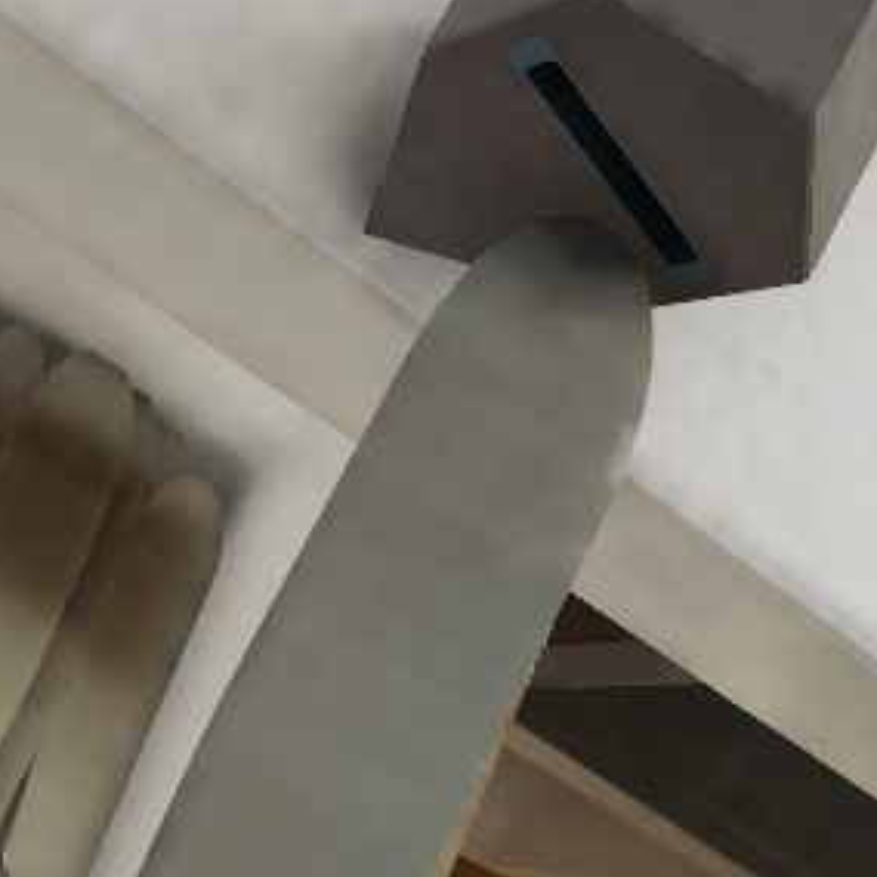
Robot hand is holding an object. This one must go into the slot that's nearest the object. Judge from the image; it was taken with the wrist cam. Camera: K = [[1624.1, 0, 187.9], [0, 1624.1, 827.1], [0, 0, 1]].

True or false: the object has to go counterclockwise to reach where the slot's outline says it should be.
False.
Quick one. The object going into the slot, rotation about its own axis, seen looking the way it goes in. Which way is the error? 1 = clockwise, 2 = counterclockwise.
2
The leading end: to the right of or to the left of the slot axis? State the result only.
right
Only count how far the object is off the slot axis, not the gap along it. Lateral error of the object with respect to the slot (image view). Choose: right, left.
Right
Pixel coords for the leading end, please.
(613, 232)
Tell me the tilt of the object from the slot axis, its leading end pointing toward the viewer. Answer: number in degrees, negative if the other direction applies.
-3
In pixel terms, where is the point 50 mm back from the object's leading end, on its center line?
(377, 687)
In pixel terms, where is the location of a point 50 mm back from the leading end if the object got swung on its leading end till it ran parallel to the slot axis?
(362, 692)
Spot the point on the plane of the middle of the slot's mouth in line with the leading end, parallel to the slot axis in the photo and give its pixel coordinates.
(642, 180)
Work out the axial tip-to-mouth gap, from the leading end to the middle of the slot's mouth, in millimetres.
6.1 mm
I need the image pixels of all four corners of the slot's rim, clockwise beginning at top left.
(521, 69), (554, 57), (702, 261), (670, 267)
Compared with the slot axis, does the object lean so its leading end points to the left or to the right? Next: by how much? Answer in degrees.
left, 1 degree
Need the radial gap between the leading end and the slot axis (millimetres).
2.7 mm
